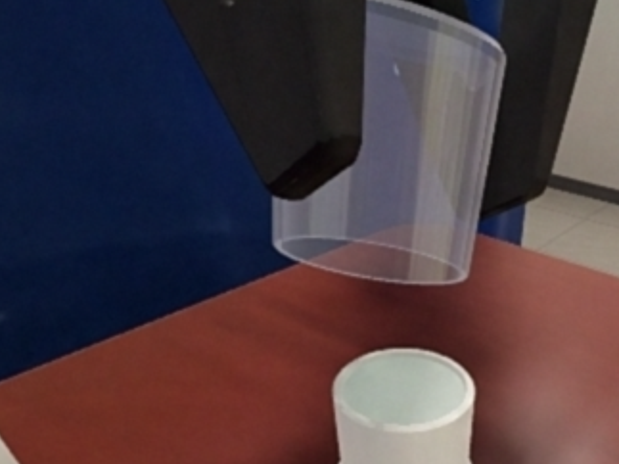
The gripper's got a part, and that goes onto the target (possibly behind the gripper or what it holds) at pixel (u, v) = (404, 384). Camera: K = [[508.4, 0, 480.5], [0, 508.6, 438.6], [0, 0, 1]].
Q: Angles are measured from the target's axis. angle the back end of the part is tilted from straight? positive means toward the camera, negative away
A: -12°

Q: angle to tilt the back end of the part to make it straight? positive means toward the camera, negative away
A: +12°

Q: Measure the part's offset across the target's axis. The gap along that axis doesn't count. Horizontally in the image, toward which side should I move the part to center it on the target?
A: The right.

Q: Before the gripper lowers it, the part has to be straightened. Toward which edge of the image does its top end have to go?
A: Left

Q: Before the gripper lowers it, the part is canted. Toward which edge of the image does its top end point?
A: Right
